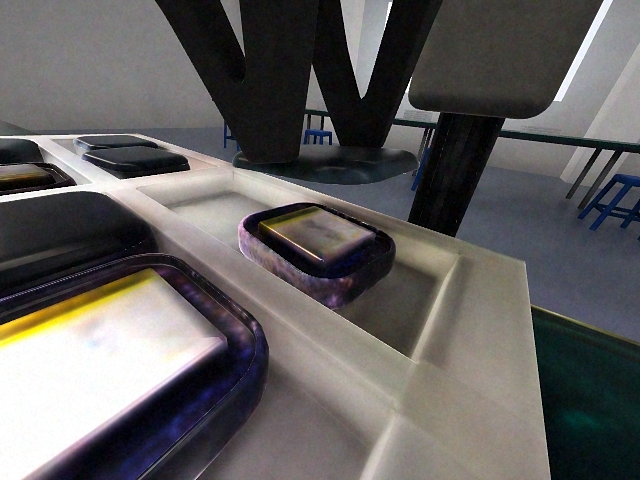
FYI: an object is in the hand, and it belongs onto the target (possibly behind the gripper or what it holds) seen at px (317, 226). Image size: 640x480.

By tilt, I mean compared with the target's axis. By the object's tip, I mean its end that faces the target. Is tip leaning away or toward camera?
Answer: toward

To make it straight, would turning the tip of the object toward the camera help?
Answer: No

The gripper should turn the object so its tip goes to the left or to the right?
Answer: So the tip goes to the left.

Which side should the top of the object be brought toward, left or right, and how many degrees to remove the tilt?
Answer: Right, 5°
